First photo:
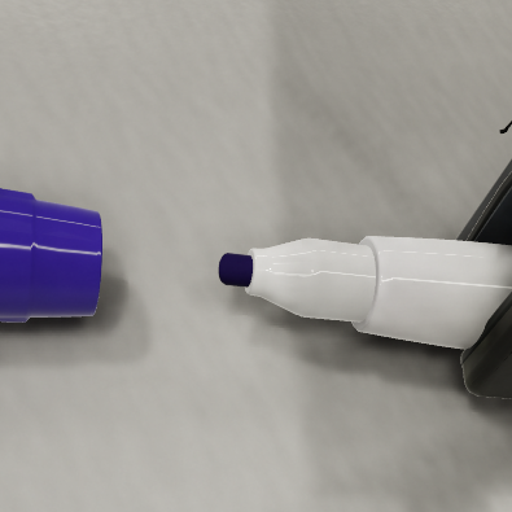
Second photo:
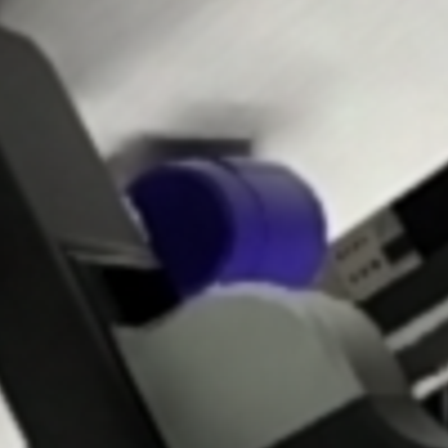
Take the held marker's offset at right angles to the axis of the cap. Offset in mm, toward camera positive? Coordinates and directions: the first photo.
3.3 mm
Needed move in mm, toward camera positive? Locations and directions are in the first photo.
-3.3 mm
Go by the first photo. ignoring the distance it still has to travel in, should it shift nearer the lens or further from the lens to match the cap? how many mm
further from the lens, 3.3 mm
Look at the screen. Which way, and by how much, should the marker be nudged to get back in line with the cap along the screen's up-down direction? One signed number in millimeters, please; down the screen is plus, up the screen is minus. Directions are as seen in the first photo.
+1.0 mm
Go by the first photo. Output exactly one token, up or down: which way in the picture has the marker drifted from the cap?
up
